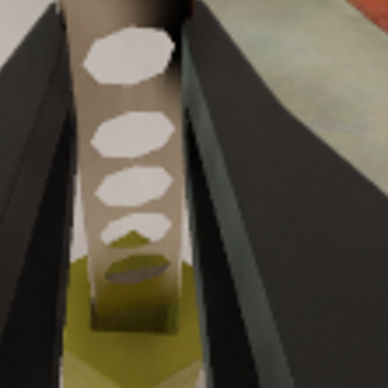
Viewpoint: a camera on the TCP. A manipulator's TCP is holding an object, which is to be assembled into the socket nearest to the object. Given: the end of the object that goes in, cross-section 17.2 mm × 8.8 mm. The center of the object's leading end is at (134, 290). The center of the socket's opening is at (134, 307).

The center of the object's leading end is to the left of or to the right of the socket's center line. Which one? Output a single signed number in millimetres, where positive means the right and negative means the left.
-0.4

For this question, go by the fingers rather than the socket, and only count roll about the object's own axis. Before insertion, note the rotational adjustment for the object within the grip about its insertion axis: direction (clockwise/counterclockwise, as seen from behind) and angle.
Clockwise, 10°

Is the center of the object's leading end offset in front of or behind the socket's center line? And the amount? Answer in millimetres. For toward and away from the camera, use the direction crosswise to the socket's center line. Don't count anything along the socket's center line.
1.8 mm behind

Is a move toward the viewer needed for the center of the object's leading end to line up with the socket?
yes

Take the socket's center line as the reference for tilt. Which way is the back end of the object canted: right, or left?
It's canted left.

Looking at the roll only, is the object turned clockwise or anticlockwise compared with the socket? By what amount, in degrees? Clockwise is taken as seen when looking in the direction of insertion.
11° anticlockwise

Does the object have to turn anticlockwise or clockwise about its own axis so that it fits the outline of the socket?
clockwise

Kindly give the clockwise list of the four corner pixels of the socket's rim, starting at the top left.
(90, 280), (177, 284), (179, 334), (88, 330)

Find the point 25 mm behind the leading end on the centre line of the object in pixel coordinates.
(131, 228)

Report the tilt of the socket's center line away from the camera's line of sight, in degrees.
22

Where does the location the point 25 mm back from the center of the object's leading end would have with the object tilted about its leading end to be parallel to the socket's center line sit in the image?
(142, 231)

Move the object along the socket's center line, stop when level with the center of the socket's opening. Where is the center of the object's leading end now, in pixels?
(133, 297)

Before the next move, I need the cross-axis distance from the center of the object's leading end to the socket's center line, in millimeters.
1.8
